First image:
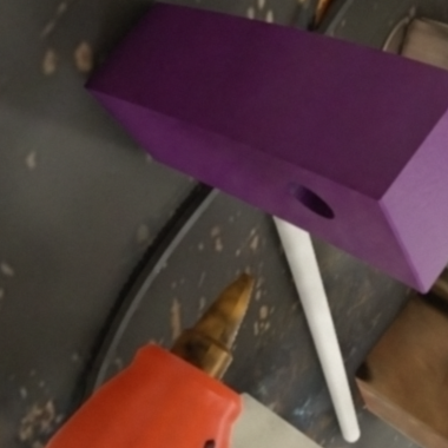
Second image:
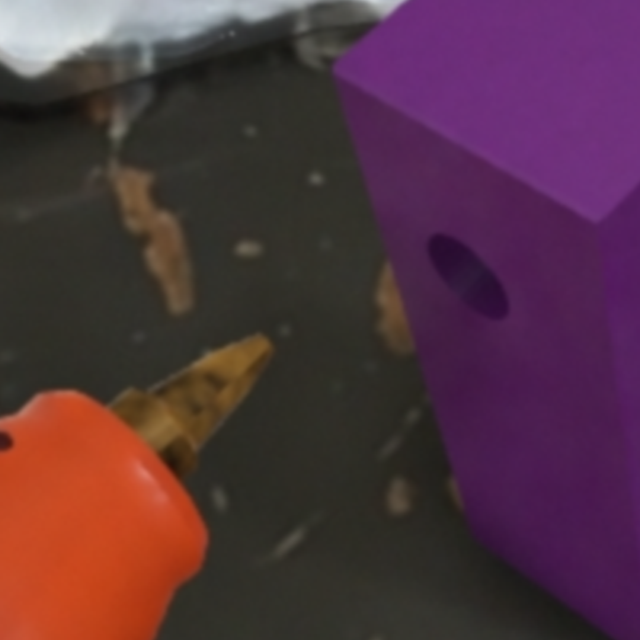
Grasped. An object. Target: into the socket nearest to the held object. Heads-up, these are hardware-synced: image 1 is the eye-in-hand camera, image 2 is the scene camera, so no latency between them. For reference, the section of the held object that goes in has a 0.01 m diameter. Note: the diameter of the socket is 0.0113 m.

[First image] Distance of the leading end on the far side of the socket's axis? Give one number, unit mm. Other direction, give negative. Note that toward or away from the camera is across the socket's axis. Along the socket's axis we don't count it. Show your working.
The first image: leading end at (248,275), socket at (310,200)
The second image: leading end at (265,343), socket at (468,277)
Let g be the gap along the axis, d the offset away from the first image's camera, and s the offset to the right in the first image
s ≈ -0.7 mm
In the first image it looks 17.1 mm out along the axis: 0.96 g + 0.28 d = 17.1
In the second image it looks -9.2 mm across the axis (down is positive): 1.0 d + 0.06 s = -9.2
Solving: g = 20.5 mm, d = -9.2 mm
Answer: -9.2
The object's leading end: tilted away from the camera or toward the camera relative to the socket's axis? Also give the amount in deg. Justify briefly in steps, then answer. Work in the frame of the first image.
If it were straight, the object would be seen about 82° from end-on
It's seen about 79° from end-on
Its rear end leans 82 - 79 = 3° toward the camera, so its leading end points away from the camera
Answer: away, 3°
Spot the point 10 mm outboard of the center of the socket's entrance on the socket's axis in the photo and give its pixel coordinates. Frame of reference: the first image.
(280,240)
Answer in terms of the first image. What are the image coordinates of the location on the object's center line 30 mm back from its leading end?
(160,423)
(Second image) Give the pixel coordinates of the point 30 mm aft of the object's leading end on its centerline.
(34,535)
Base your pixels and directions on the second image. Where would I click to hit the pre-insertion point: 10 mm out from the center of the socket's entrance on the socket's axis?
(401,341)
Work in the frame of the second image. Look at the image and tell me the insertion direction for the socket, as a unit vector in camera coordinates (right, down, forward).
[0.68, -0.69, 0.26]
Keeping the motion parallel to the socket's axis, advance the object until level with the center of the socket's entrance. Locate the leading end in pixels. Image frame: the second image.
(406,212)
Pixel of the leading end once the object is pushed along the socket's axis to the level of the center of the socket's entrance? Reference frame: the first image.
(316,187)
